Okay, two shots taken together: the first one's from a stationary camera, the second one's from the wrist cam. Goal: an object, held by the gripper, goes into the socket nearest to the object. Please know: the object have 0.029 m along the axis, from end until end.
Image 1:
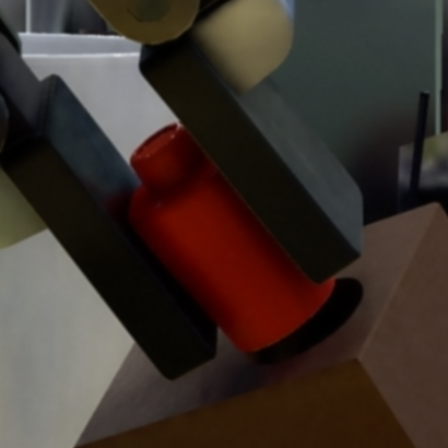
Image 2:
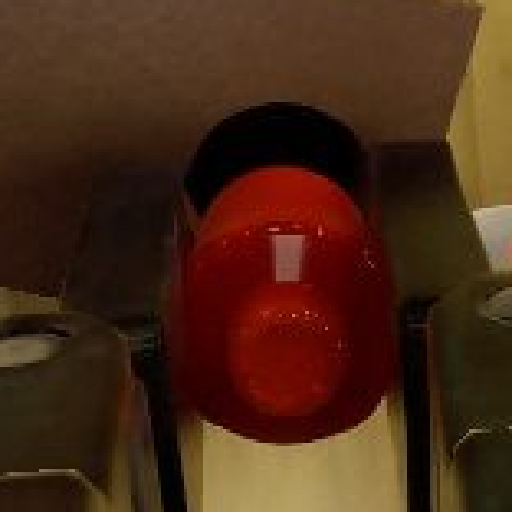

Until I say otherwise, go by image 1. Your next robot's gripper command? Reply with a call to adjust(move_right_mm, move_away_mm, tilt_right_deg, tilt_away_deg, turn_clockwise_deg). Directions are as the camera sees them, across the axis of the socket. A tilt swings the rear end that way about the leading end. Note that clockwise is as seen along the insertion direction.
adjust(1.4, 3.4, 4, -5, 0)

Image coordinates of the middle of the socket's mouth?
(303, 320)

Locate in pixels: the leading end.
(286, 313)

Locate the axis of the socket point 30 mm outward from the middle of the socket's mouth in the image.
(184, 135)

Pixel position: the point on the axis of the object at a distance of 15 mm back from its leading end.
(218, 223)

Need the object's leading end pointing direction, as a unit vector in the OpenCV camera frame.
[0.59, 0.77, 0.23]

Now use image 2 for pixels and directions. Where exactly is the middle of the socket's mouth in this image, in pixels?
(281, 196)

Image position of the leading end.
(283, 248)

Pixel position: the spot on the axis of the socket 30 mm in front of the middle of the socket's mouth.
(321, 323)

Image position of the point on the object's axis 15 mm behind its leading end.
(285, 302)

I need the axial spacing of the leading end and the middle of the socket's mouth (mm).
3

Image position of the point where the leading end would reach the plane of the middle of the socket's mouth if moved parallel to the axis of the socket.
(279, 235)

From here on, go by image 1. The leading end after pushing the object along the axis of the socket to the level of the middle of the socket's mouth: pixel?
(300, 335)

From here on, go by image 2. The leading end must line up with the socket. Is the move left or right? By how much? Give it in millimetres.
1 mm right

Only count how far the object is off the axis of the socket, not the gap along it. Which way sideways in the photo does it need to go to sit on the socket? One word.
right
